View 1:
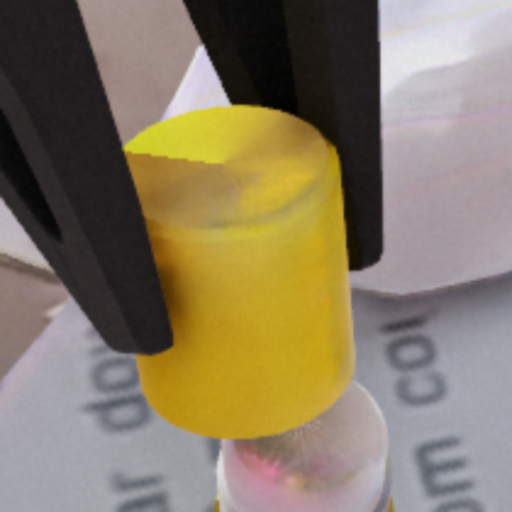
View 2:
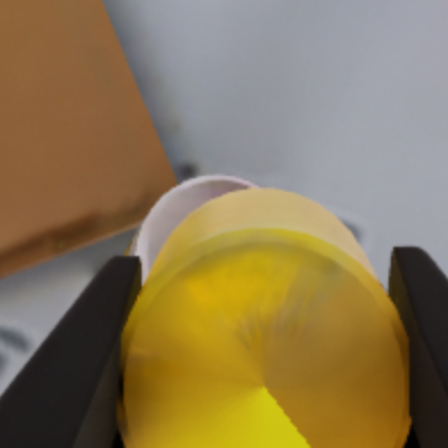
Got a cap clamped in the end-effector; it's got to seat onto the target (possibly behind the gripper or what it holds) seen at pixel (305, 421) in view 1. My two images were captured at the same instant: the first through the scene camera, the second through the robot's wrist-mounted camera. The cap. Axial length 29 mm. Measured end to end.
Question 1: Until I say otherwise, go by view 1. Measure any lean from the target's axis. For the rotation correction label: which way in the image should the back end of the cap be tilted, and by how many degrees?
Right, 4°

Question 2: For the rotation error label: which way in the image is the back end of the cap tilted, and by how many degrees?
Left, 4°

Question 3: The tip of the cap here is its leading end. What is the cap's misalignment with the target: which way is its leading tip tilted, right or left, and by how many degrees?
Right, 4 degrees

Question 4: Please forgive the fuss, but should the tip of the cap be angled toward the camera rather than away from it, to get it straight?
No

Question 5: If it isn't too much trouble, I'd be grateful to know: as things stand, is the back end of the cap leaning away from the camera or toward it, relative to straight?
Away

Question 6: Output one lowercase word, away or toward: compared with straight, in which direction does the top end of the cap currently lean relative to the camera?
away

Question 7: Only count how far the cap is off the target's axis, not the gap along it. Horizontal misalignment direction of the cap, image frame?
left

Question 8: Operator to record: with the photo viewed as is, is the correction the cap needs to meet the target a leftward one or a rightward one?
Rightward

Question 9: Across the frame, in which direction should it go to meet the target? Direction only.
right

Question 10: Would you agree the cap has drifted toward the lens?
No

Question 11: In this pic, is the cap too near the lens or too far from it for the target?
Too far

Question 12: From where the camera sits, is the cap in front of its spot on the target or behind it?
behind
